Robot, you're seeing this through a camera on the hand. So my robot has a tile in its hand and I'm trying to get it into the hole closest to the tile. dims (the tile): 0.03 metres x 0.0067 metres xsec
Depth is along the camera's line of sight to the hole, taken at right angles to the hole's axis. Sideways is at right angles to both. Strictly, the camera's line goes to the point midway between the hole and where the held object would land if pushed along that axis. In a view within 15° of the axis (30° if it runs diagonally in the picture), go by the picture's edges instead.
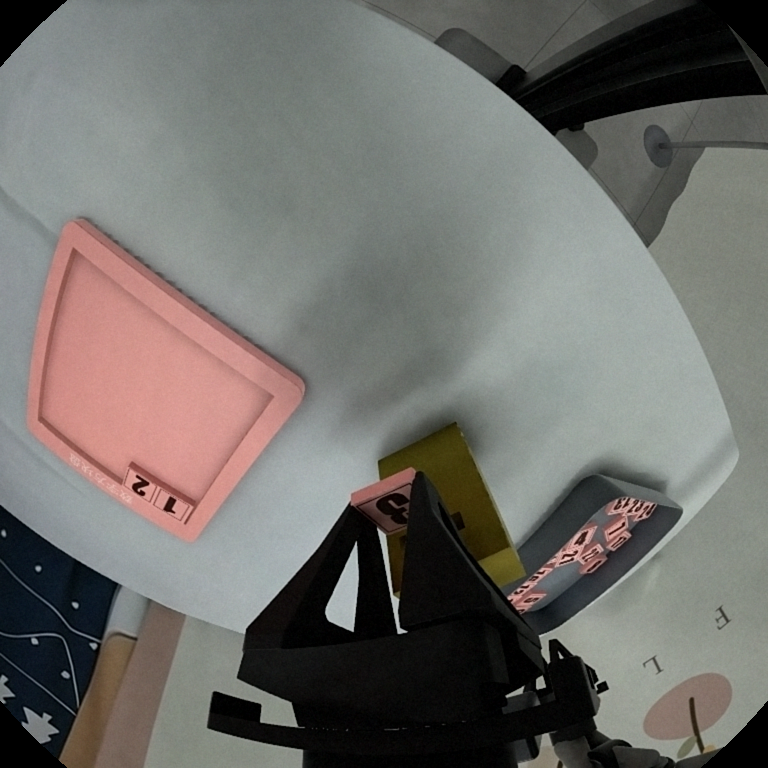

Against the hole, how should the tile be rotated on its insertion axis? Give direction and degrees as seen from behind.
Anticlockwise 4°
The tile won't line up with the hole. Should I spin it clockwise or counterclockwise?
Spin it 4° counterclockwise.
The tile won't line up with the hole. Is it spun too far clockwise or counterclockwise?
It's spun 4° too far clockwise.
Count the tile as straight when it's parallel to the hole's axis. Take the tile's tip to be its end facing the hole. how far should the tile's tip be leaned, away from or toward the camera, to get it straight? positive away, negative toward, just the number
-3°
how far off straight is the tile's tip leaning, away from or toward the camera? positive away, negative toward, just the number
+3°
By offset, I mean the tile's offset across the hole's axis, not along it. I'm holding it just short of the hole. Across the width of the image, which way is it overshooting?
To the left.
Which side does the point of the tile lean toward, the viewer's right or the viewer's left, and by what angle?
The viewer's right, 4°
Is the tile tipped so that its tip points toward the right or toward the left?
Its tip points toward the right.
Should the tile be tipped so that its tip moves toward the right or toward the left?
Its tip should move toward the left.
